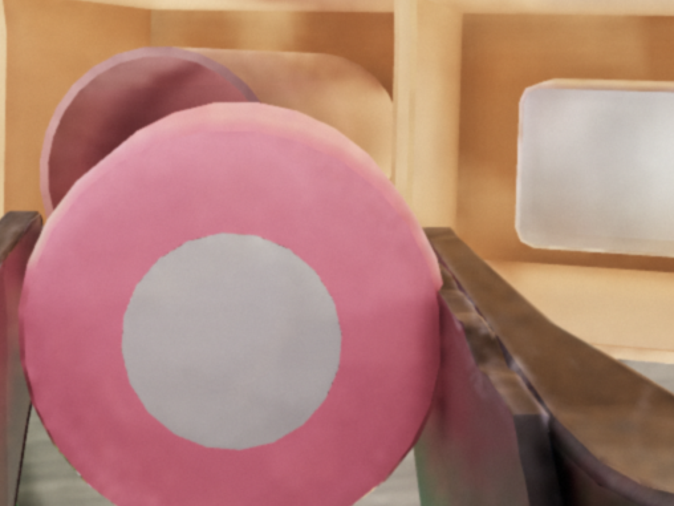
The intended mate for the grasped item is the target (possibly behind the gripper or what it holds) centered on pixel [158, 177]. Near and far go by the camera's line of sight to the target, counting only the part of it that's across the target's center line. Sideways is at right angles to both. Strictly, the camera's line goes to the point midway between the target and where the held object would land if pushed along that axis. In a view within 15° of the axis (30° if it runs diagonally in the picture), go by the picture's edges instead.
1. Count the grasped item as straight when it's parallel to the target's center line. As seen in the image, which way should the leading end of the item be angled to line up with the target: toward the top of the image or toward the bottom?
bottom
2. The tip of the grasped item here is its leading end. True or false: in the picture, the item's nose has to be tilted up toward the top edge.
False
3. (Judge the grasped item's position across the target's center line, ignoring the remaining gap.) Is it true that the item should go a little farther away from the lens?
Yes
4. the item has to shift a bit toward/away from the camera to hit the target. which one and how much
away, 19.9 mm
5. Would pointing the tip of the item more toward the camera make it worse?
No
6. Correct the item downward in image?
No
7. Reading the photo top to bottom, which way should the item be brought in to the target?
Toward the top
